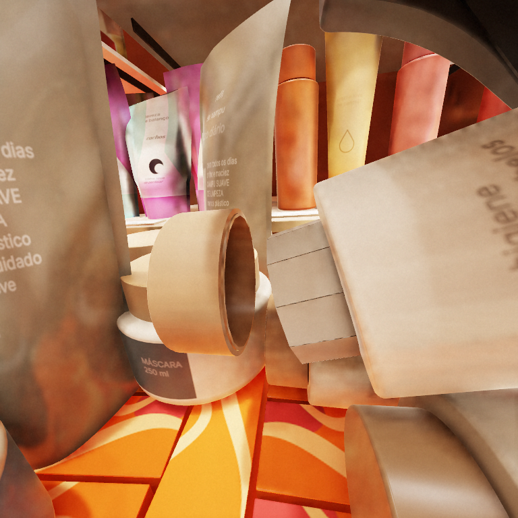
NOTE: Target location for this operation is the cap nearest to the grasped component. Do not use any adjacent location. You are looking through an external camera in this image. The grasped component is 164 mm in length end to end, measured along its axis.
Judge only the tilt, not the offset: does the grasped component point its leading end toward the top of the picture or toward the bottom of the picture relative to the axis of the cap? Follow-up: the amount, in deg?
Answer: 13° down
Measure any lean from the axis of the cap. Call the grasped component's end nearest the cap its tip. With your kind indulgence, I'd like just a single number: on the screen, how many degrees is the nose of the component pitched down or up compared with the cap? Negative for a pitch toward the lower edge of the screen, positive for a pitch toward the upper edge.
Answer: -13°
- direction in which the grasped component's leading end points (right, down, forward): [-0.92, 0.27, 0.29]
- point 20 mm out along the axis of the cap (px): (307, 278)
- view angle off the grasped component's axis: 79°
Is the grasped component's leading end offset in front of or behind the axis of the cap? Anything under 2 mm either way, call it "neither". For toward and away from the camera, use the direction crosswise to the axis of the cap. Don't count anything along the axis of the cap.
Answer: neither
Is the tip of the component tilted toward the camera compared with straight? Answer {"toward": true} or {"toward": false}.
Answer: {"toward": false}
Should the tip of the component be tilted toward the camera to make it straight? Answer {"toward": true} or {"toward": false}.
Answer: {"toward": true}
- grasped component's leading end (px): (289, 294)
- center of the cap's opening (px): (244, 279)
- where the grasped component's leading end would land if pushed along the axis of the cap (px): (244, 294)
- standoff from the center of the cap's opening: 14 mm
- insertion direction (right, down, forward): [-0.99, 0.03, 0.16]
